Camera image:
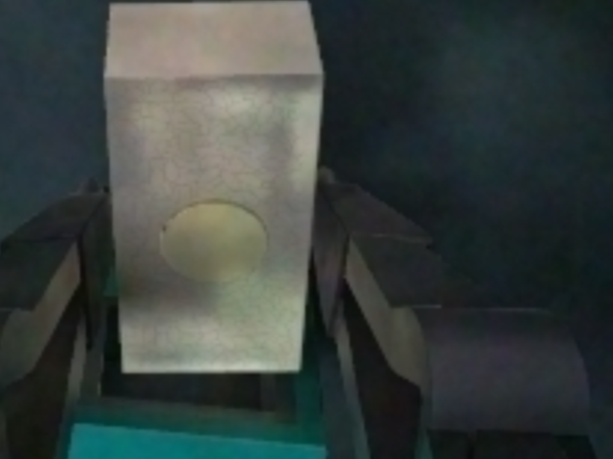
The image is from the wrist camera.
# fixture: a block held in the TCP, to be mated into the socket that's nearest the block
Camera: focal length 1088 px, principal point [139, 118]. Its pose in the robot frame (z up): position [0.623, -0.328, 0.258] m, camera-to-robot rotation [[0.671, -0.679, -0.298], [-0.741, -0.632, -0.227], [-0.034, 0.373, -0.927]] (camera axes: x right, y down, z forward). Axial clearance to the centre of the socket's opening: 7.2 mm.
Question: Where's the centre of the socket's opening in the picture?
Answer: [188, 356]
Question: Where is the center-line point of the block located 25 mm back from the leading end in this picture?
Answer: [210, 236]
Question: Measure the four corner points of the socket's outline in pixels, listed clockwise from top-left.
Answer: [107, 305], [271, 320], [276, 412], [97, 395]
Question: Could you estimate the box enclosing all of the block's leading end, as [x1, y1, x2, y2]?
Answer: [122, 284, 300, 373]
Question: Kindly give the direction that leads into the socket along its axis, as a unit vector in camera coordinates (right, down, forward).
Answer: [-0.08, 0.81, 0.59]
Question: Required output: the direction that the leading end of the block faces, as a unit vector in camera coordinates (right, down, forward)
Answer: [0.03, 0.80, 0.60]
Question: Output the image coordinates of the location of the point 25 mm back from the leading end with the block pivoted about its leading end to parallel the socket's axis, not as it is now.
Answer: [224, 235]
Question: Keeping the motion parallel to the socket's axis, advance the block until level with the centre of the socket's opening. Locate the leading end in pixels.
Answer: [205, 351]
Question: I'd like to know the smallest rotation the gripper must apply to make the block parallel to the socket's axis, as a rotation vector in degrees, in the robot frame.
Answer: [1, 2, -6]
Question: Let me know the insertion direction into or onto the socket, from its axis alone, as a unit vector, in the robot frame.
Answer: [-0.77, -0.59, -0.24]
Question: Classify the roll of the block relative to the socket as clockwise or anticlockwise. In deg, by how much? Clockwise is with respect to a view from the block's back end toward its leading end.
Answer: 2 degrees anticlockwise
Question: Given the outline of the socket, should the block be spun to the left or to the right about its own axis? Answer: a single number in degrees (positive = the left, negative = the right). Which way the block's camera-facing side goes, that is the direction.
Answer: +2
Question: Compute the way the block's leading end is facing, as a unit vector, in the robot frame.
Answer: [-0.70, -0.67, -0.25]
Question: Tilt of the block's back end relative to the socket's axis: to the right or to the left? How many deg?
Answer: 6 degrees left
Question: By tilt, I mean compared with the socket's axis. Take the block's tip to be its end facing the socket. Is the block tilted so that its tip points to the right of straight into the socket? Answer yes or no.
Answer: yes
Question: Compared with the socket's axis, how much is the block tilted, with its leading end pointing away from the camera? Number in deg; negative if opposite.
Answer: +2
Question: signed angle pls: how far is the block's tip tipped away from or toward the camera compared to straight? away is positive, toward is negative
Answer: +2°
